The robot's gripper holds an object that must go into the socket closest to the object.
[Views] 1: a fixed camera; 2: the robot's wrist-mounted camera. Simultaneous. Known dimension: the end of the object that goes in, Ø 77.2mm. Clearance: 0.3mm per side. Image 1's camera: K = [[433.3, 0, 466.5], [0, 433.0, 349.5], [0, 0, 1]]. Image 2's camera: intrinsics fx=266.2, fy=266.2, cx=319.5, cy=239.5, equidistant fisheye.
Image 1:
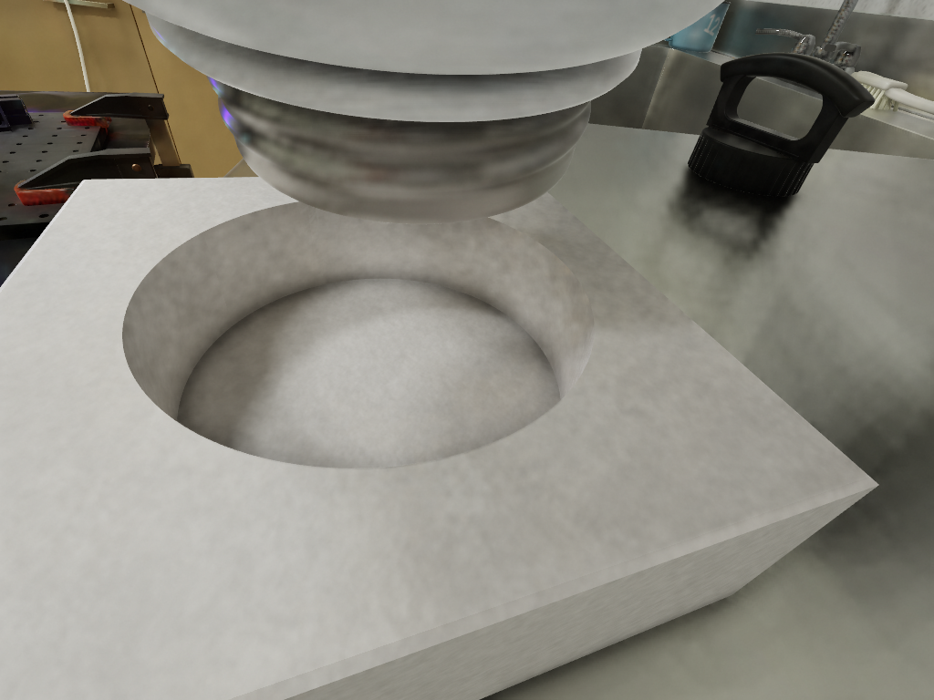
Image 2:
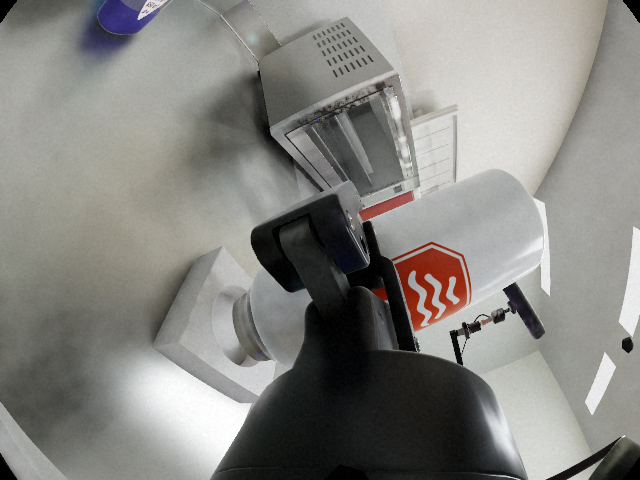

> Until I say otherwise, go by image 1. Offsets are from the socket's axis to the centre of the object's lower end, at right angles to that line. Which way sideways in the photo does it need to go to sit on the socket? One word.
left
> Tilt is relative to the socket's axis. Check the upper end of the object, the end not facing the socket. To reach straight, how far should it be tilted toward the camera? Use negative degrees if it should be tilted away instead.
-10°
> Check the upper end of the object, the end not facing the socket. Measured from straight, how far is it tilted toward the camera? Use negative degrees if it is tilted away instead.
10°
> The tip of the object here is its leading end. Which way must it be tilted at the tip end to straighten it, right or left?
left
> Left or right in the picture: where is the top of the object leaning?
Left
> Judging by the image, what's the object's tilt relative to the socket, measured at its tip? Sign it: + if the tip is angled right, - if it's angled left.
2°
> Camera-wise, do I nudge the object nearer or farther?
nearer
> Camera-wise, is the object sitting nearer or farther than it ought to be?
farther
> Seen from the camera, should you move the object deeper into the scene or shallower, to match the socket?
Shallower
